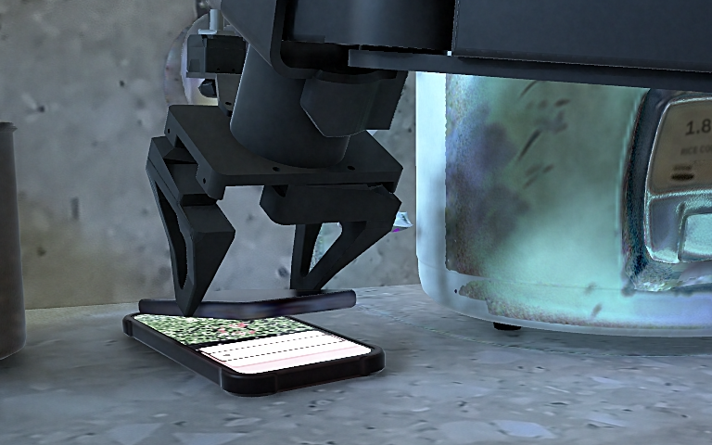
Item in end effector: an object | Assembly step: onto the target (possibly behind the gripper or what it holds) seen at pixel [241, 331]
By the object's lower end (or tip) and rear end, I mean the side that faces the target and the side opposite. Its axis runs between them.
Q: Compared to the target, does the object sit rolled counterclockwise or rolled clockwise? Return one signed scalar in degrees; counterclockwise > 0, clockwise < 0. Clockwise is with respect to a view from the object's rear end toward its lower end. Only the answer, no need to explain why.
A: +2

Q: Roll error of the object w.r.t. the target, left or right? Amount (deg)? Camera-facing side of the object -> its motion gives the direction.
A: right, 2 degrees

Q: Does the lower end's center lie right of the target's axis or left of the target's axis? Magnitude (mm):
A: 0 mm

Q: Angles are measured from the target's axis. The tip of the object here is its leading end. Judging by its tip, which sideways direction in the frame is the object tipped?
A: Right

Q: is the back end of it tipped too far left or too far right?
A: left

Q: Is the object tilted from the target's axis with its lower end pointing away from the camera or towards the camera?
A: towards

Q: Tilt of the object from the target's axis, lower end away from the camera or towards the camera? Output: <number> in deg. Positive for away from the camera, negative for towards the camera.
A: -7

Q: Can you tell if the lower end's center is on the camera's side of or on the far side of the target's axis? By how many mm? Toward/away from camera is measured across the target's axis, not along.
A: Unclear from this view: probably between 4 mm to the camera's side and 7 mm to the far side. A closer look or another angle would help.

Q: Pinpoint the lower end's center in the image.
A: (239, 311)

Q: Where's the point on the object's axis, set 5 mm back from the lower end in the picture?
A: (239, 301)

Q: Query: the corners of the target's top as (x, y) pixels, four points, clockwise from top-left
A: (115, 315), (242, 300), (395, 350), (240, 377)

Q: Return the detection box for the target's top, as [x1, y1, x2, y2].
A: [115, 300, 395, 377]

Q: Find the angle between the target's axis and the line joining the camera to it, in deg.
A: 78 degrees

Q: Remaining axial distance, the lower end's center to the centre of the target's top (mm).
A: 11 mm

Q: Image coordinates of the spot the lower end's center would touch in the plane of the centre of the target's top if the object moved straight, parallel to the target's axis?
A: (240, 331)

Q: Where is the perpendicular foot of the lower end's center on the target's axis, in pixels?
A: (240, 310)

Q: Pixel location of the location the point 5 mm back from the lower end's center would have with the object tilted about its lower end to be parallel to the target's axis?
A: (239, 301)
